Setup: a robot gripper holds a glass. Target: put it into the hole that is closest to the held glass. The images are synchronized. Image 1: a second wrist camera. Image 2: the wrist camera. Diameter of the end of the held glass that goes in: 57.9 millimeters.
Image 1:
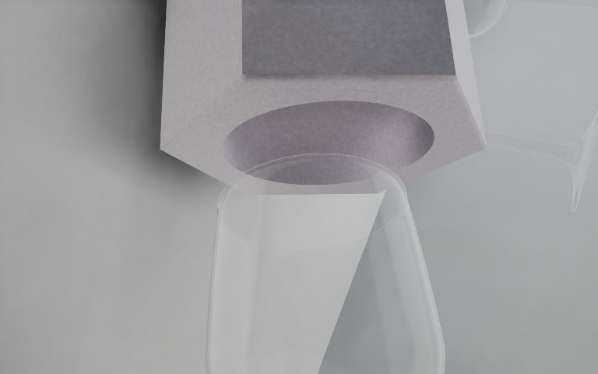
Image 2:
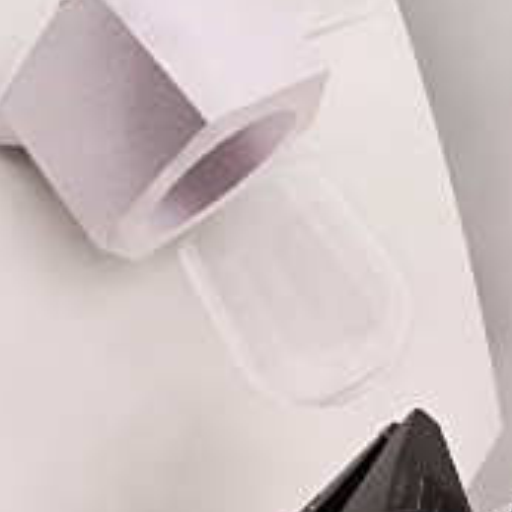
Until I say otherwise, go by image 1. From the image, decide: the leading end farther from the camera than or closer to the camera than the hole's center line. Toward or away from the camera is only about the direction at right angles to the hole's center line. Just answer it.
Farther
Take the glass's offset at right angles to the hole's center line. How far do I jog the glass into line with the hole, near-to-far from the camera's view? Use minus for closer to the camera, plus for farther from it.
-7.2 mm
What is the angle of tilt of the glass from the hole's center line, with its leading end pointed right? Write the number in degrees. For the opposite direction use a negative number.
-1.5
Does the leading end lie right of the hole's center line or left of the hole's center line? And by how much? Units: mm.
Left, 5.4 mm
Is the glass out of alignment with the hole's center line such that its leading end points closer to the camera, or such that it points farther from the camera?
Farther
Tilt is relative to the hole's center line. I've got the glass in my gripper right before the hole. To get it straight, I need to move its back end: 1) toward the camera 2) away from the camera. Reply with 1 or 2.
2
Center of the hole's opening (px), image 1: [327, 150]
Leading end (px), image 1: [311, 207]
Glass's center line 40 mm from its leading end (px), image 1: [322, 345]
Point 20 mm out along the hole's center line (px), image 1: [331, 218]
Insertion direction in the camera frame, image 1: [-0.04, -0.94, 0.33]
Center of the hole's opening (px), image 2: [222, 173]
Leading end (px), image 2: [251, 214]
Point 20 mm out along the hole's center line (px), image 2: [262, 222]
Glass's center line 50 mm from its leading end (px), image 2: [336, 344]
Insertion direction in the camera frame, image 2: [-0.63, -0.77, -0.09]
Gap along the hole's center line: 14.5 mm
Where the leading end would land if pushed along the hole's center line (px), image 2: [224, 180]
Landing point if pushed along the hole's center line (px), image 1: [309, 160]
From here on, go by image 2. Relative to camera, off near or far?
Far
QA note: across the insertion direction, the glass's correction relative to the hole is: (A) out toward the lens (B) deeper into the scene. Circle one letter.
A
